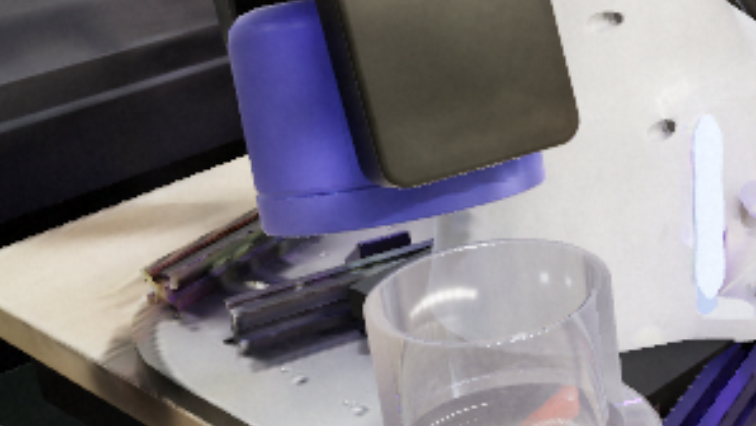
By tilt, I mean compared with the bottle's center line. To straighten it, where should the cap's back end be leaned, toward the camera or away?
It should be leaned toward the camera.
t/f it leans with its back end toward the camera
false
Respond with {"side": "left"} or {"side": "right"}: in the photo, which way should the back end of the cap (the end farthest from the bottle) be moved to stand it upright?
{"side": "right"}
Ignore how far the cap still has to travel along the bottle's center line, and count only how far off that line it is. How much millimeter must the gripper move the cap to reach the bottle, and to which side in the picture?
7 mm to the right
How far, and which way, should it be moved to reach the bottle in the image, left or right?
7 mm right
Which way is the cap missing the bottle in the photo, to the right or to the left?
It's missing it to the left.
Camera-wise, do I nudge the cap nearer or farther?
nearer
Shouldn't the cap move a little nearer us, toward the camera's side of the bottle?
Yes
